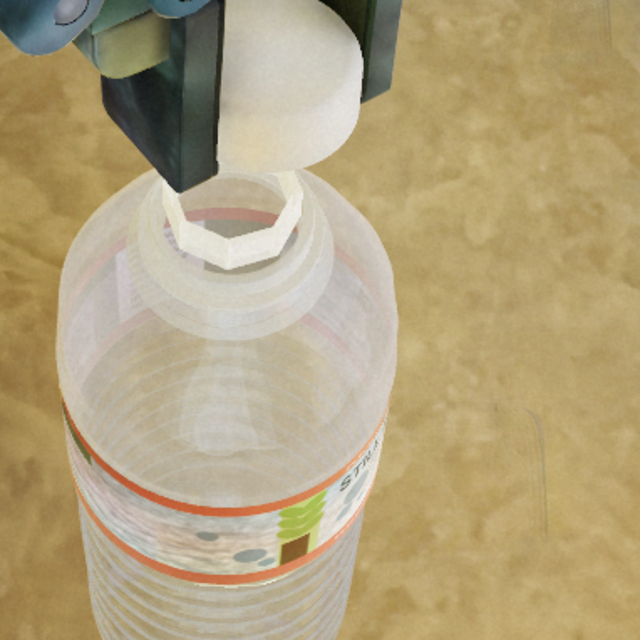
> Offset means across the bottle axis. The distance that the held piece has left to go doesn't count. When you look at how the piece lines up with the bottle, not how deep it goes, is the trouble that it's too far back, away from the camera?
No
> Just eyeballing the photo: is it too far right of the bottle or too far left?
It's too far right.
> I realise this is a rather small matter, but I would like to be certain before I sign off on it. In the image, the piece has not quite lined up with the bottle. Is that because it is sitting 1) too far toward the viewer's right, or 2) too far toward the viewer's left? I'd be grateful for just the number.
1
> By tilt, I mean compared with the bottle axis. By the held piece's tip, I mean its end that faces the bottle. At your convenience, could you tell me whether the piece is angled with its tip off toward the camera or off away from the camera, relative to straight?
Toward
